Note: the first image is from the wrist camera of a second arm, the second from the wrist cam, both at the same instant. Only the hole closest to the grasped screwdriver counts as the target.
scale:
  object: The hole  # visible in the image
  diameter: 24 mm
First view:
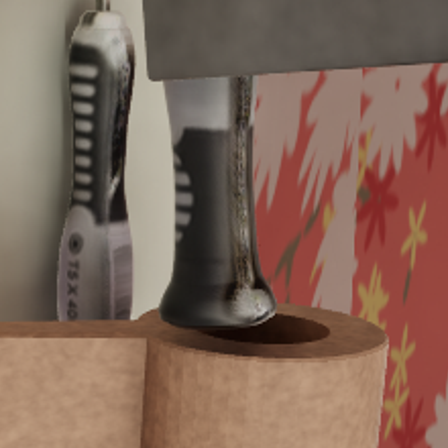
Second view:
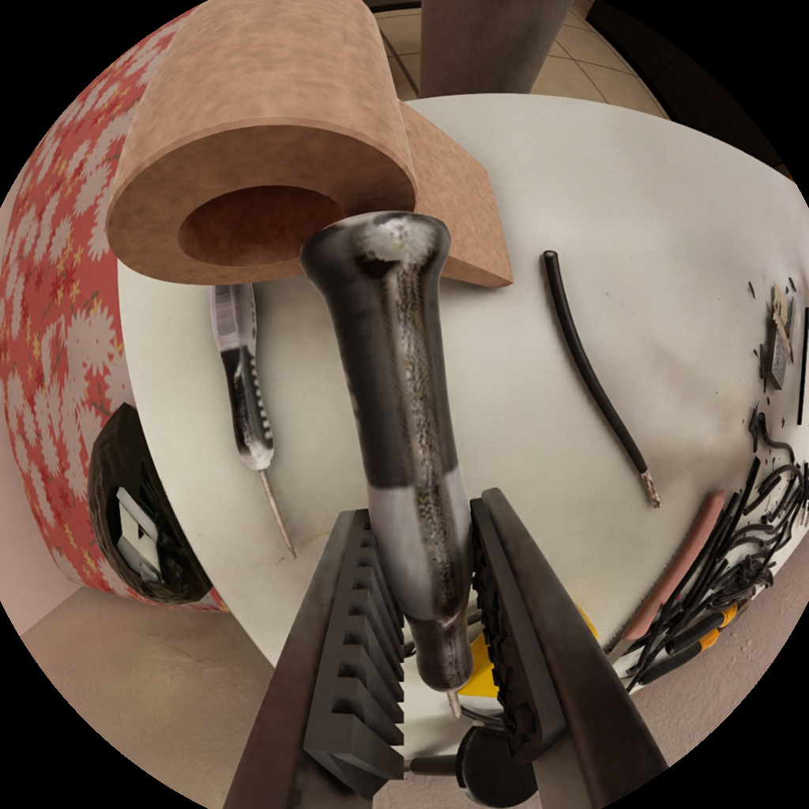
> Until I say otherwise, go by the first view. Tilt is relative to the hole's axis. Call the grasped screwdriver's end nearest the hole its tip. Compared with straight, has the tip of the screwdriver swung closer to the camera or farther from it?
closer
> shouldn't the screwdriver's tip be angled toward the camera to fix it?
no
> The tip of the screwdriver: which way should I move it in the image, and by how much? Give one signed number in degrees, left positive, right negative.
6°
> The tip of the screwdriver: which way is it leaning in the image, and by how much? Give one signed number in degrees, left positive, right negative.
-6°
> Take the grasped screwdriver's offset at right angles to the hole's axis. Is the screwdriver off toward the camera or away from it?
toward
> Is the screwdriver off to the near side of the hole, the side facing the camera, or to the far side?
near
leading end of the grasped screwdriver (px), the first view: (217, 322)
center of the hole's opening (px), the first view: (260, 327)
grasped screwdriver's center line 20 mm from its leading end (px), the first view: (213, 202)
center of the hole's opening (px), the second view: (261, 234)
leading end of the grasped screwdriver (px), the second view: (372, 233)
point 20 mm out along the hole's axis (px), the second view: (275, 373)
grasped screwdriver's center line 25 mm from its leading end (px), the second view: (403, 415)
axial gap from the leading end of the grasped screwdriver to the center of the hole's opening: 3.6 mm
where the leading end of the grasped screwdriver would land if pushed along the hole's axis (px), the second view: (369, 210)
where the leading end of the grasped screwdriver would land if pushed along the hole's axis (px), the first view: (216, 343)
